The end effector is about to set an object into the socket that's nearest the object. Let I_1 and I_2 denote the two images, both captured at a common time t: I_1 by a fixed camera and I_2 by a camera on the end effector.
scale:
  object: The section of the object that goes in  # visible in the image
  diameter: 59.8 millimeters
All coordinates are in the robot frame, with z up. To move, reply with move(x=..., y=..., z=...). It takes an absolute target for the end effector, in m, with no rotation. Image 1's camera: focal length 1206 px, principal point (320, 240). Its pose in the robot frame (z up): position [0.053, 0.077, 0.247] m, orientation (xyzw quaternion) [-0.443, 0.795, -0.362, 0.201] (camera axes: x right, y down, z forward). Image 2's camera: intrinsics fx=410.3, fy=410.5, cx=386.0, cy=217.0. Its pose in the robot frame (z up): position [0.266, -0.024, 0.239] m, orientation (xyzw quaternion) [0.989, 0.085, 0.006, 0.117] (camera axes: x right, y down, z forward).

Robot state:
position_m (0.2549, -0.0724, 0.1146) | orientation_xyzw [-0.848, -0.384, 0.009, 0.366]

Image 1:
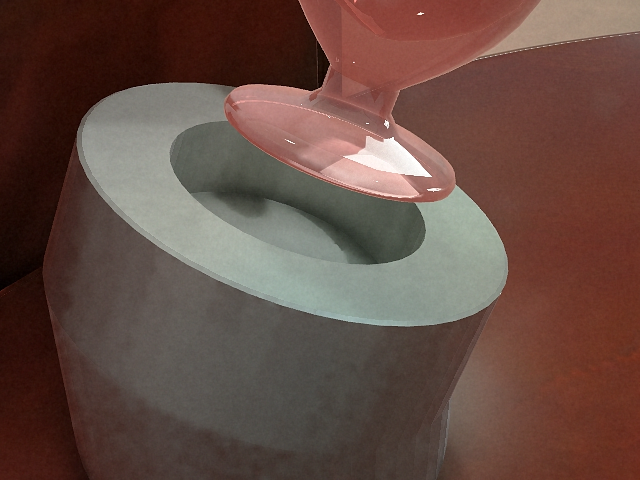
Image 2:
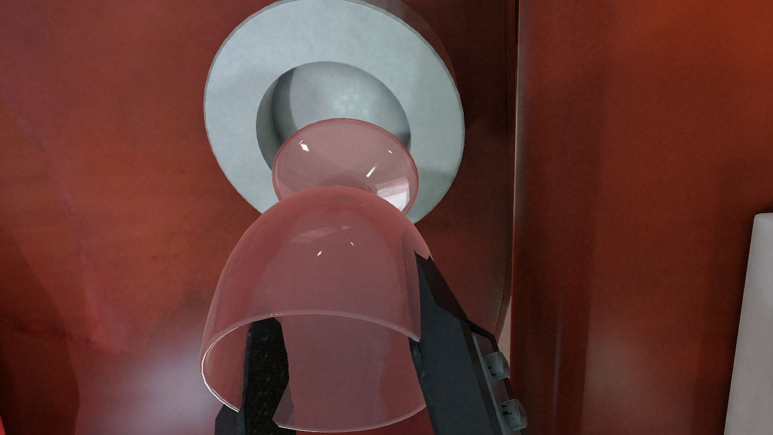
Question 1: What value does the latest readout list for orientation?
[-0.848, -0.384, 0.009, 0.366]
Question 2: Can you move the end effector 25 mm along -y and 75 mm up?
move(x=0.2549, y=-0.0974, z=0.1896)
